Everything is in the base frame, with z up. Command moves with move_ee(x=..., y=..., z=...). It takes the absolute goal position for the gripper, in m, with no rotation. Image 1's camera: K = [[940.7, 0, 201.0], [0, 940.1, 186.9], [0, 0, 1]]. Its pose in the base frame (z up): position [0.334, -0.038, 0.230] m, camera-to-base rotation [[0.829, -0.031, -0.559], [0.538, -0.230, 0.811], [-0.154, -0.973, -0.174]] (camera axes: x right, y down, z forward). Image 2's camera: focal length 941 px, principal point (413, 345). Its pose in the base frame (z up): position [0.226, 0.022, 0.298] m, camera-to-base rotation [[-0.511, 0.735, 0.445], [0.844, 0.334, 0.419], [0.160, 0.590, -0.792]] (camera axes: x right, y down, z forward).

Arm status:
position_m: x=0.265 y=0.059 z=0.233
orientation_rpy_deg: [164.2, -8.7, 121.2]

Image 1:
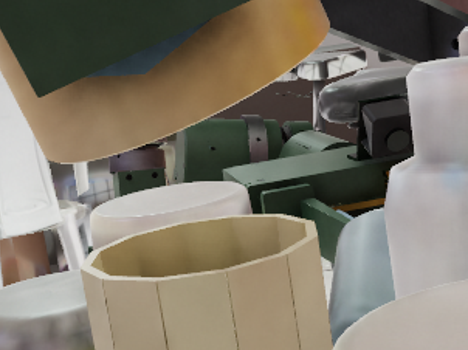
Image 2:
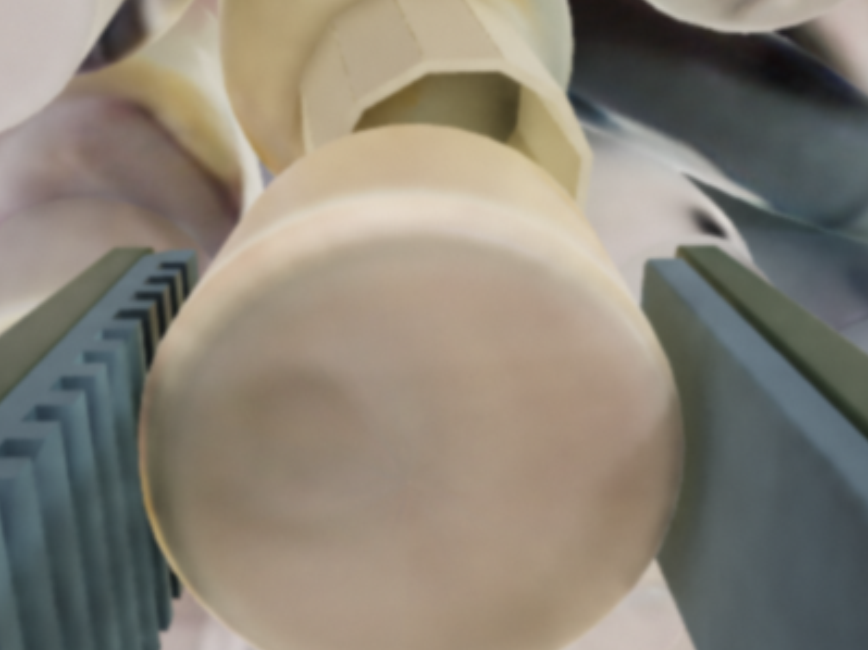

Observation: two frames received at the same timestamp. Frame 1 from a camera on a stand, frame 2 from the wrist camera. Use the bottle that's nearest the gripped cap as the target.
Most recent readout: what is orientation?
[164.2, -8.7, 121.2]
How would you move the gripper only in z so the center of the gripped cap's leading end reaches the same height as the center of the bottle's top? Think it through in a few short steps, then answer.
Now at x=0.265 y=0.059 z=0.233
Move by x=0.000 y=0.000 z=-0.022
x: 0.265 + 0.000 = 0.265
y: 0.059 + 0.000 = 0.059
z: 0.233 - 0.022 = 0.211
So: move_ee(x=0.265, y=0.059, z=0.211)
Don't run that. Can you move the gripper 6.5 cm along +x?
move_ee(x=0.330, y=0.059, z=0.233)
